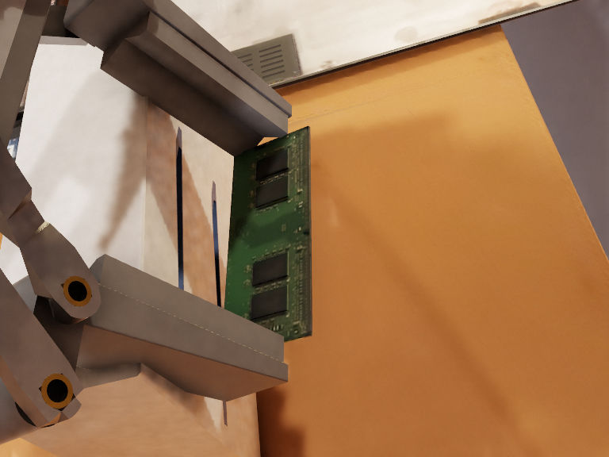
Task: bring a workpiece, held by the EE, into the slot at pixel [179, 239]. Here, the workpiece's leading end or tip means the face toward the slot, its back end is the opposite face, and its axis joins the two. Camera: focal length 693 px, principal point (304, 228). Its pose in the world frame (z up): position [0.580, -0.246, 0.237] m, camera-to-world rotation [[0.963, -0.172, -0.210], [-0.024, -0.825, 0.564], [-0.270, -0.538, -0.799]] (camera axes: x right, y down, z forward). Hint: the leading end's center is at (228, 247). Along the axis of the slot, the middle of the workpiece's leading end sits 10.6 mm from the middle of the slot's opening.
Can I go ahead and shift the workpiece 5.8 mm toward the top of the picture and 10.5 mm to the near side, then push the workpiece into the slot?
No. Tilt the workpiece's back end 3° toward the bottom of the picture and 16° to the far side, pivoting on its leading end. Then make that move, and push it straight in.
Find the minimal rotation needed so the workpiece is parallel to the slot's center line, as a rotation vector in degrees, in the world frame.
[-1, 15, 7]
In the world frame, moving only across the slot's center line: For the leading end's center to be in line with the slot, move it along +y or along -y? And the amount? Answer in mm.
1.7 mm -y
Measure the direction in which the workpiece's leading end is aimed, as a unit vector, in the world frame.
[-0.97, 0.03, -0.26]
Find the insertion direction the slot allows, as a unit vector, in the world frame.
[-1.00, -0.09, 0.00]
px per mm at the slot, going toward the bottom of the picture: 3.5
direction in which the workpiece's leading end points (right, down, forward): [-0.86, 0.28, 0.43]
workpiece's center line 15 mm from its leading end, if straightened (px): (275, 235)
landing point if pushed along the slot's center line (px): (195, 255)
